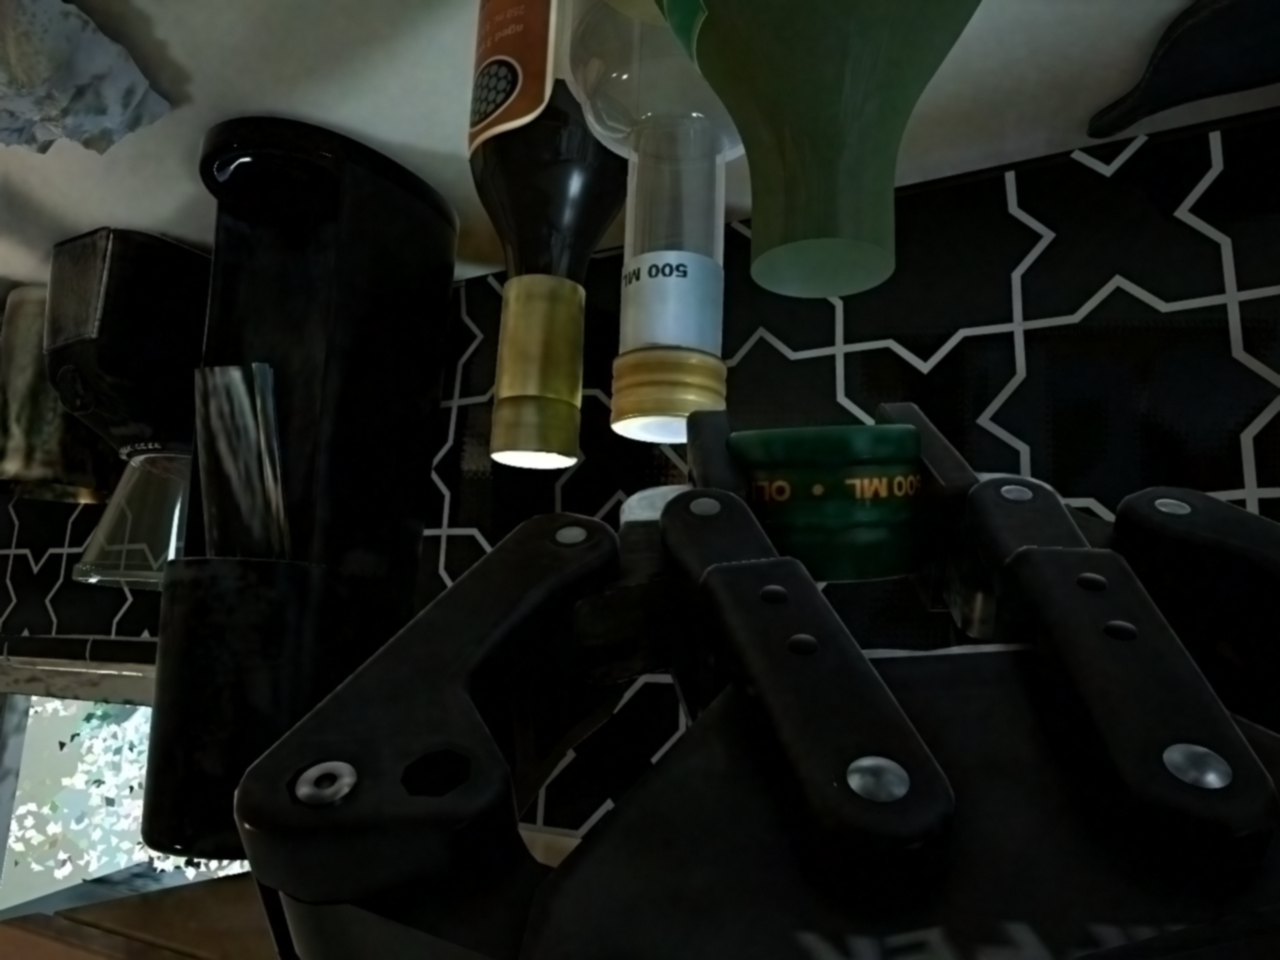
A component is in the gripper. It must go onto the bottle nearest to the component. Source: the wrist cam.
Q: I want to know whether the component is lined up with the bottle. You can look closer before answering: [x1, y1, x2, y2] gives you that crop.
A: [590, 70, 1200, 680]
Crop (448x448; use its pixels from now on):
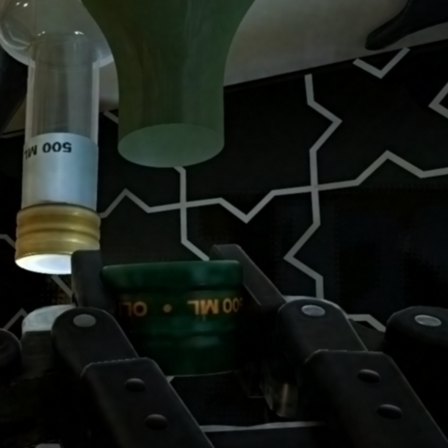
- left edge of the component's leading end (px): [99, 266]
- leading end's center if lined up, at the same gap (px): [170, 272]
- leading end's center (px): [169, 263]

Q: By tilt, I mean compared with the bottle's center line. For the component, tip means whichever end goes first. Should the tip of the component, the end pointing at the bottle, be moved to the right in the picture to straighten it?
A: Yes

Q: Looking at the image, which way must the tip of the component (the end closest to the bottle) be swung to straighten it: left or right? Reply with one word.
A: right

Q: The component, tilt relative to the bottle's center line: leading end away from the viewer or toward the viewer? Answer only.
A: toward

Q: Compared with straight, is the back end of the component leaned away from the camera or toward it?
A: Away from the camera

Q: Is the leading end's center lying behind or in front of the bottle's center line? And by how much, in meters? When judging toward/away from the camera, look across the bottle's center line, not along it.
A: 0.0077 m in front
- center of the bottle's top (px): [170, 147]
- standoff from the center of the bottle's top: 0.0312 m
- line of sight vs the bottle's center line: 66°
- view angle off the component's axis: 89°
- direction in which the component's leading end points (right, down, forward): [-0.04, -1.00, -0.02]
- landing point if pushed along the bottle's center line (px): [169, 133]
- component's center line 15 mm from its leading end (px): [171, 331]
